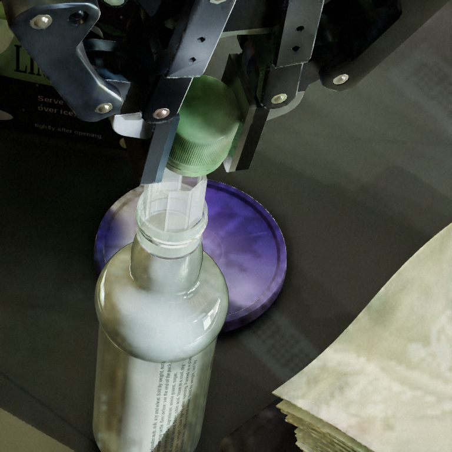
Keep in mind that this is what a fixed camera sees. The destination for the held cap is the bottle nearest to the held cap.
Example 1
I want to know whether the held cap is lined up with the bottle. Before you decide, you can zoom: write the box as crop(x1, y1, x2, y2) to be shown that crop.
crop(100, 70, 280, 250)
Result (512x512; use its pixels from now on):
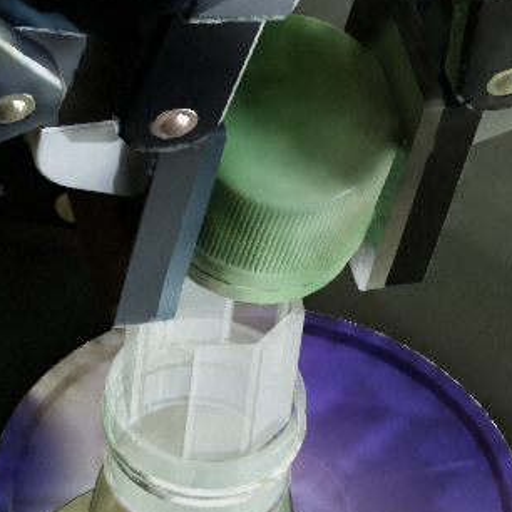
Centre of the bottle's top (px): (217, 291)
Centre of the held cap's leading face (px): (252, 208)
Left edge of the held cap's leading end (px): (144, 188)
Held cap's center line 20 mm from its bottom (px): (286, 118)
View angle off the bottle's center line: 42°
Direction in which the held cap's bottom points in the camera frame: [-0.21, 0.44, 0.87]
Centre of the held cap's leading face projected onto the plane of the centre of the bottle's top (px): (243, 284)
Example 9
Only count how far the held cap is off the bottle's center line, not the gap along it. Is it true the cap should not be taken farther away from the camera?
Yes
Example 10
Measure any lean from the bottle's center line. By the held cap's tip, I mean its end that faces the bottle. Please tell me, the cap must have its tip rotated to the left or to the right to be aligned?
To the right.
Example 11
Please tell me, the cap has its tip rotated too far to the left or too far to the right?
Too far to the left.
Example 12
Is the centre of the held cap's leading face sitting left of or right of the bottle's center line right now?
Right
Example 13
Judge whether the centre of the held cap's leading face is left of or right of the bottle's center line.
Right
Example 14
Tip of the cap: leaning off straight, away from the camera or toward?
Away
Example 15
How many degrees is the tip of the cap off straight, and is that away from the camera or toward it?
13°, away from the camera
